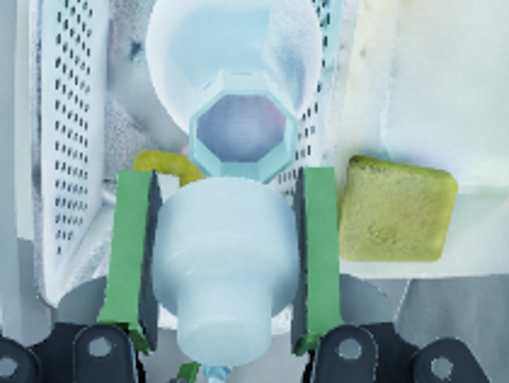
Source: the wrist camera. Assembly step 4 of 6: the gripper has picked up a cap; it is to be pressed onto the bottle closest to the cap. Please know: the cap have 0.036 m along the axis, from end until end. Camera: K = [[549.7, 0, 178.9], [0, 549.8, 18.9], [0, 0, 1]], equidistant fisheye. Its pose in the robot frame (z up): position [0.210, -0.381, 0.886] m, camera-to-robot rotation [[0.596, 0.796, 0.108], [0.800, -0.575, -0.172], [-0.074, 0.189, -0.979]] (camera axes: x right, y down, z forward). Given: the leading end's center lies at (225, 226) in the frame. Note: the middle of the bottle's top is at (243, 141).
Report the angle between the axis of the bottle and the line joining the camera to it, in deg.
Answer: 24°
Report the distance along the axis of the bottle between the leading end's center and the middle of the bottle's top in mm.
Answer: 10.1 mm
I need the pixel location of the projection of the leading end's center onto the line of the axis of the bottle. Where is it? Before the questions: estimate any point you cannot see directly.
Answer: (244, 158)
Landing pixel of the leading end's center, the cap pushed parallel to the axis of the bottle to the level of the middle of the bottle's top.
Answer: (225, 206)
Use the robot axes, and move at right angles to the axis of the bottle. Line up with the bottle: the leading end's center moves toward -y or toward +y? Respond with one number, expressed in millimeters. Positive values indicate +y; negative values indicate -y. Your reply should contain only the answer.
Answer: 14.4
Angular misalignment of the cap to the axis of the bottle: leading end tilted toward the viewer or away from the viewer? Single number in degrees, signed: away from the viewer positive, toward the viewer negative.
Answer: -11
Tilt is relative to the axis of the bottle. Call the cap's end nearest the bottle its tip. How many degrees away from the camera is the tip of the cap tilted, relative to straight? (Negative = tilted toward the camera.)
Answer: -11°
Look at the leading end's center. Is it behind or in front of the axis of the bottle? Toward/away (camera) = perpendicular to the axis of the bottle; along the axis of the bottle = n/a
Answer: behind
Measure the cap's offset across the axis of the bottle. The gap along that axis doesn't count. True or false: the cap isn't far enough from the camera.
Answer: False
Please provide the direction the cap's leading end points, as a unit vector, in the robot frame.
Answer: [-0.16, 0.12, -0.98]
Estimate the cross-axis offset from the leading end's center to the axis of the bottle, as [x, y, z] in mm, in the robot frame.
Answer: [-13.1, 14.4, 0.0]
